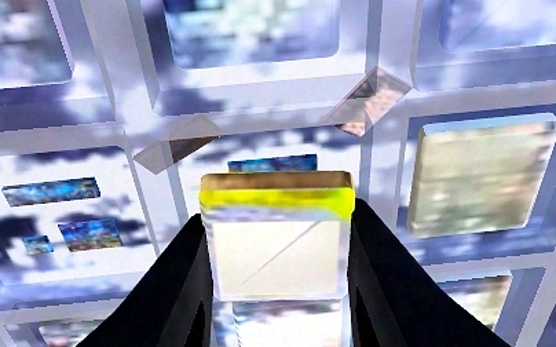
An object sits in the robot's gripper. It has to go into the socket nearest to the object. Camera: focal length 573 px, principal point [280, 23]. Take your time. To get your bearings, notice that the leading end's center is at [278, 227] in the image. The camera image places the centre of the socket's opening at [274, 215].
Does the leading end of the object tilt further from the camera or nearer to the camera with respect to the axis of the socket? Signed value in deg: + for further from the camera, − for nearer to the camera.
+2
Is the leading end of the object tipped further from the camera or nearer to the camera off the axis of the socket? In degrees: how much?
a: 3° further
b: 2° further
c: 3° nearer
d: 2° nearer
b
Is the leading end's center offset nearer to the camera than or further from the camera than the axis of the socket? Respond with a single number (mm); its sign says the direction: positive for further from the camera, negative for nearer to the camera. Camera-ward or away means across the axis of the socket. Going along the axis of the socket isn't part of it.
-1
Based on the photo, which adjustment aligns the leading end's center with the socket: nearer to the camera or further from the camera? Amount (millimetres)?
further, 1 mm
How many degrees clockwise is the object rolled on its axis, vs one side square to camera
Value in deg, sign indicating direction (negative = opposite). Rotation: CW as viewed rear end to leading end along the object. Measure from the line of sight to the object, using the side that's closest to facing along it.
-1
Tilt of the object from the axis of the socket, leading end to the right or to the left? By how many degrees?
right, 5°
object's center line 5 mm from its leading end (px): [278, 251]
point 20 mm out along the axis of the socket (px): [284, 318]
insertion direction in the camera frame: [-0.09, -0.58, 0.81]
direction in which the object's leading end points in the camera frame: [0.00, -0.56, 0.83]
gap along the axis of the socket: 3 mm
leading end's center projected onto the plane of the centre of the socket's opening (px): [277, 213]
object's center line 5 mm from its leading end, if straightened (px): [281, 251]
